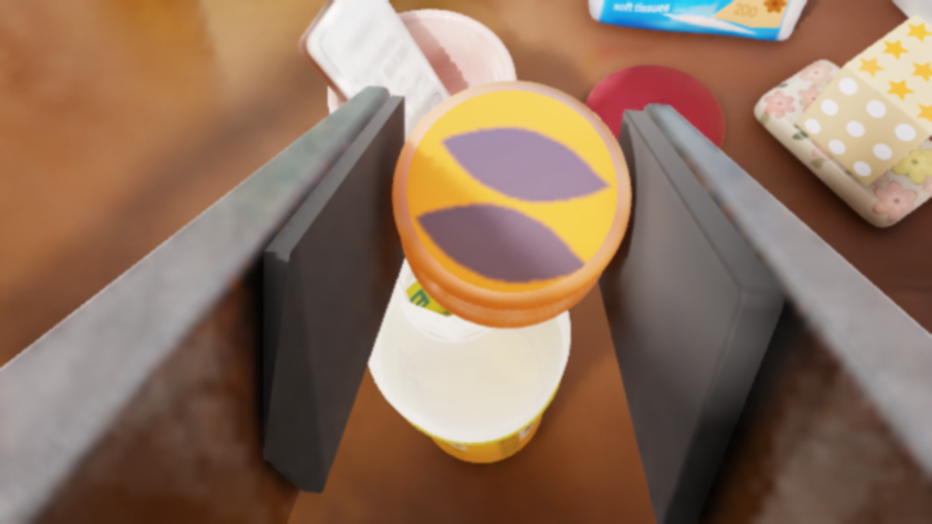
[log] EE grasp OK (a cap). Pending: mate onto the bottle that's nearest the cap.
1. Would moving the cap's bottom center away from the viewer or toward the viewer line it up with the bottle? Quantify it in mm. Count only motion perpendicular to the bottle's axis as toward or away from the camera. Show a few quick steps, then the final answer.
Bottom at (505, 224), bottle at (447, 261)
Gap along the axis ≈ 32.5 mm
Pushed straight on, it lands at (505, 285)
Its miss has a component of 32.3 px toward the viewer
Scale that way ≈ 4.26 px/mm
Offset = 32.3 / 4.26 = 7.6 mm
Answer: 7.6 mm away
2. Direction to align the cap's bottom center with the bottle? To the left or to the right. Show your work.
Bottom at (505, 224), bottle at (447, 261)
Gap along the axis ≈ 32.5 mm
Pushed straight on, it lands at (505, 285)
Its miss has a component of 53.5 px to the right
Scale that way ≈ 4.52 px/mm
Offset = 53.5 / 4.52 = 11.8 mm
Answer: left
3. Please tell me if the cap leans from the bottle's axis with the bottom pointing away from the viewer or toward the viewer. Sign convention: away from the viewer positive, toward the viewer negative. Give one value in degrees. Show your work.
If it were straight, the cap would be seen about 24° from end-on
It's seen about 14° from end-on
Its back end leans 24 - 14 = 10° toward the viewer, so its bottom points away from the viewer
Answer: 10
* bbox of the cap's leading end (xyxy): [402, 128, 609, 328]
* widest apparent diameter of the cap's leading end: 207 px
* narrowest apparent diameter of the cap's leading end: 200 px
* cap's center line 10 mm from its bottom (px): (508, 208)
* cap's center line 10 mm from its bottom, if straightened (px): (505, 197)
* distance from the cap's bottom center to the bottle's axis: 14.1 mm
